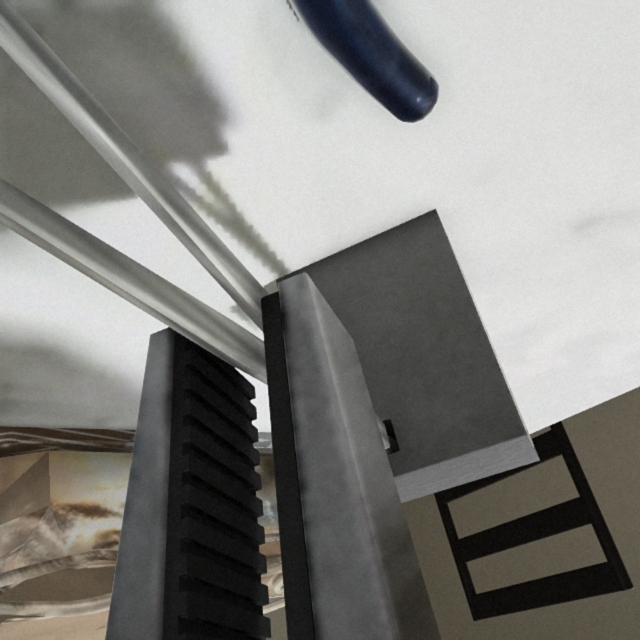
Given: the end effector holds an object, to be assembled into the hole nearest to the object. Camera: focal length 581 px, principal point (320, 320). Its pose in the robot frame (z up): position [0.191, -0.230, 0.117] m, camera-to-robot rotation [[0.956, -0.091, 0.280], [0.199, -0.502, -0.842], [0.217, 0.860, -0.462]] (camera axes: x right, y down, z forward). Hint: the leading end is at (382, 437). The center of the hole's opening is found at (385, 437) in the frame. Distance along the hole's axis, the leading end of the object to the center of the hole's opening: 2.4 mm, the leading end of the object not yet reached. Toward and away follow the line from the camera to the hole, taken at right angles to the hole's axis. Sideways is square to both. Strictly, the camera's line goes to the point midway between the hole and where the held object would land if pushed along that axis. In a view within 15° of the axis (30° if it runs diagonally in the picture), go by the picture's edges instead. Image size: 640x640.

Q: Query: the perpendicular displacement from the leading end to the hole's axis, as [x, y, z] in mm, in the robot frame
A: [0.1, 0.1, -0.4]
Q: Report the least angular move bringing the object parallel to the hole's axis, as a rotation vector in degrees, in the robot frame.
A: [4, 3, 0]
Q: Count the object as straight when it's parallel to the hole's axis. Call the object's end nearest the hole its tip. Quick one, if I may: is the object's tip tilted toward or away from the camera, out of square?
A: Toward
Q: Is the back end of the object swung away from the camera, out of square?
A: Yes
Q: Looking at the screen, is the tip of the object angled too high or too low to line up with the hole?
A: Too low
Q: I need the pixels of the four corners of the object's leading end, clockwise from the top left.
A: (375, 426), (384, 423), (390, 448), (381, 451)
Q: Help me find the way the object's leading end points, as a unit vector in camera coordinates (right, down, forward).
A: [0.41, 0.42, 0.81]
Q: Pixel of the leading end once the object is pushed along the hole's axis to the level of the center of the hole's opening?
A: (385, 439)
